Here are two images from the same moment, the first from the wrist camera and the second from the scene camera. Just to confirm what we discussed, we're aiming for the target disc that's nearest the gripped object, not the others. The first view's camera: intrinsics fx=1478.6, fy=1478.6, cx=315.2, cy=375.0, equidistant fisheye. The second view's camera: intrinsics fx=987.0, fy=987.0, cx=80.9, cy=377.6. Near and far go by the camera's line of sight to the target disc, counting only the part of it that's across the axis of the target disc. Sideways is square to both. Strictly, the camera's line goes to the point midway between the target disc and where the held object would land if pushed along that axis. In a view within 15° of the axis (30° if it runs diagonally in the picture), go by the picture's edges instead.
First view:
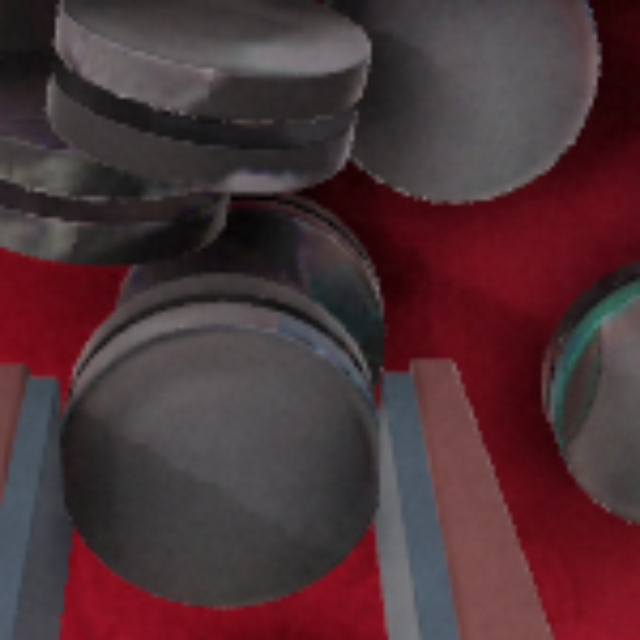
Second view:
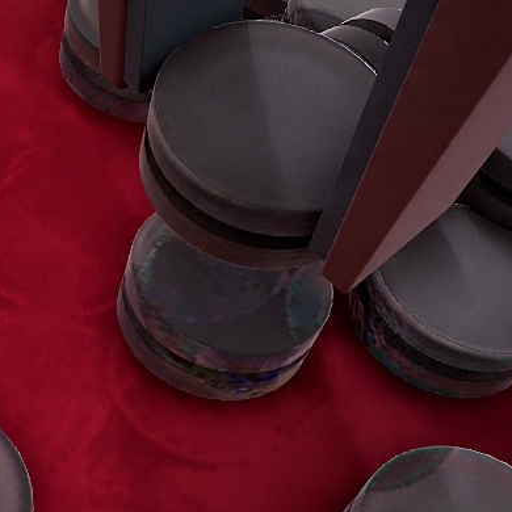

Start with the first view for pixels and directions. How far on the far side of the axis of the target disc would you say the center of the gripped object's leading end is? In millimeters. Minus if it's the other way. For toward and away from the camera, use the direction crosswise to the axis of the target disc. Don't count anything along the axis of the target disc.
1.9
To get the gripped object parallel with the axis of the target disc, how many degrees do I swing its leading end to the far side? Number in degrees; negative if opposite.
6
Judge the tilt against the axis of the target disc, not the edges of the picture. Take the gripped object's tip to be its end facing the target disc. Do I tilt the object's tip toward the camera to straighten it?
No.
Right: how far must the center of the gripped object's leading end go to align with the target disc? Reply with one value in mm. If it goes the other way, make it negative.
1.8
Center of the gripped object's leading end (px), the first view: (221, 414)
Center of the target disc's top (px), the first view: (247, 343)
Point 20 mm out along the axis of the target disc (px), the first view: (240, 400)
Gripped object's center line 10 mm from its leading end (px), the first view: (221, 460)
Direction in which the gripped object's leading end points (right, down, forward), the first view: [-0.06, -0.44, 0.90]
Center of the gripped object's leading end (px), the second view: (253, 173)
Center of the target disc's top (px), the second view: (233, 269)
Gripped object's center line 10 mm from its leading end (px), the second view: (272, 125)
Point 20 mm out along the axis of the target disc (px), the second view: (271, 178)
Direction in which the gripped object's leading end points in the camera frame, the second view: [-0.09, 0.46, 0.88]
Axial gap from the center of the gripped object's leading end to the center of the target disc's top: 20.0 mm
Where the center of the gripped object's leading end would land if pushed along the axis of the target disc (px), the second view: (217, 265)
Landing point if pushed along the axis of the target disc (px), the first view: (230, 355)
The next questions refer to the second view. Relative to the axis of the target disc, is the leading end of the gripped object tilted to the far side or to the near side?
Far side
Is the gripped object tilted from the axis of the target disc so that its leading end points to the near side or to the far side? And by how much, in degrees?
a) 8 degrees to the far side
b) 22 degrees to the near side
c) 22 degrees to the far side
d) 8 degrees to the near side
a
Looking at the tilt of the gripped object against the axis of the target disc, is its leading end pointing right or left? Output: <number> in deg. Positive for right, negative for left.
0
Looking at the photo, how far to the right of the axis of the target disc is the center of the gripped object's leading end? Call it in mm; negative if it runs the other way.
-2.6
